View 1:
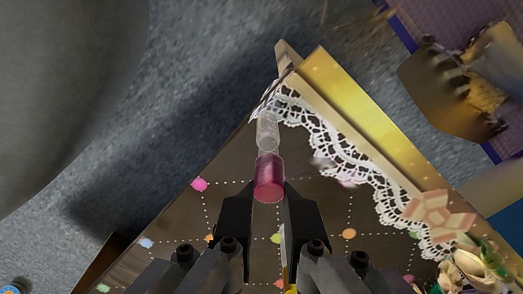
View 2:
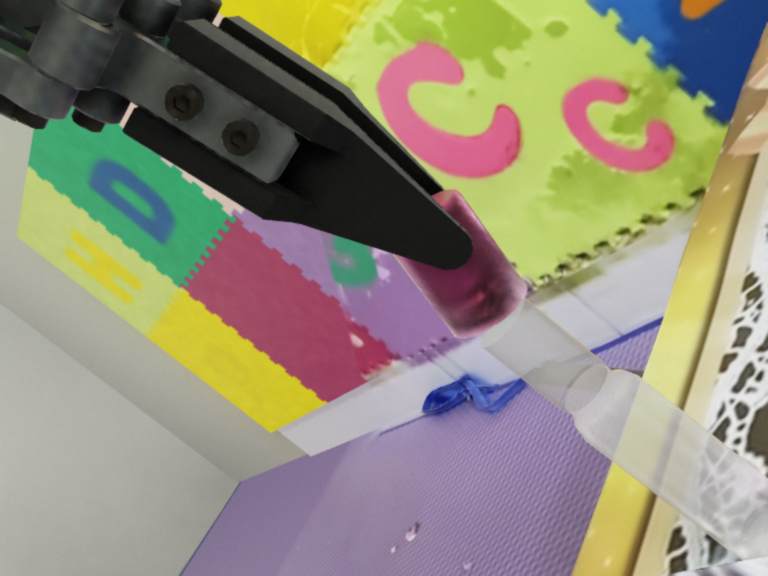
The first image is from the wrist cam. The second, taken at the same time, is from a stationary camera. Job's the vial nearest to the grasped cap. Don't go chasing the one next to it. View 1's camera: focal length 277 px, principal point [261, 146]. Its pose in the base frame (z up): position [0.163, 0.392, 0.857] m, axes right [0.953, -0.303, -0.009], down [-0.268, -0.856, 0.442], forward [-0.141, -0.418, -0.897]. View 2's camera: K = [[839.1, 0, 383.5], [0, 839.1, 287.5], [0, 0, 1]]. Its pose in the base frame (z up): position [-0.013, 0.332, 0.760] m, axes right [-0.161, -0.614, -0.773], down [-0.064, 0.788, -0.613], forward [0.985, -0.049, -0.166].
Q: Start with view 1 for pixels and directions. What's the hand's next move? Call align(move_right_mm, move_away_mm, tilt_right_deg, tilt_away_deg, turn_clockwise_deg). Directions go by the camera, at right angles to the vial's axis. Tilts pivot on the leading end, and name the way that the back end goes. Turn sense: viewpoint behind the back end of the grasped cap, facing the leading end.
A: align(-0.3, -0.1, 2, -15, 0)
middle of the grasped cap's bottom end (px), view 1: [269, 163]
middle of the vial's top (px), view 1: [268, 160]
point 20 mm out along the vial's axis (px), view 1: [269, 178]
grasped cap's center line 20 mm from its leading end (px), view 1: [268, 189]
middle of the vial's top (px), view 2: [502, 321]
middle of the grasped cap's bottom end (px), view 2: [489, 310]
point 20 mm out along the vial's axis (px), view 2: [422, 257]
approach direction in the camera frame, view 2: [0.77, 0.61, 0.17]
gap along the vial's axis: 3.2 mm
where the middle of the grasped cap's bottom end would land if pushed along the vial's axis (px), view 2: [502, 320]
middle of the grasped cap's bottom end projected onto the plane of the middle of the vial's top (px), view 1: [269, 160]
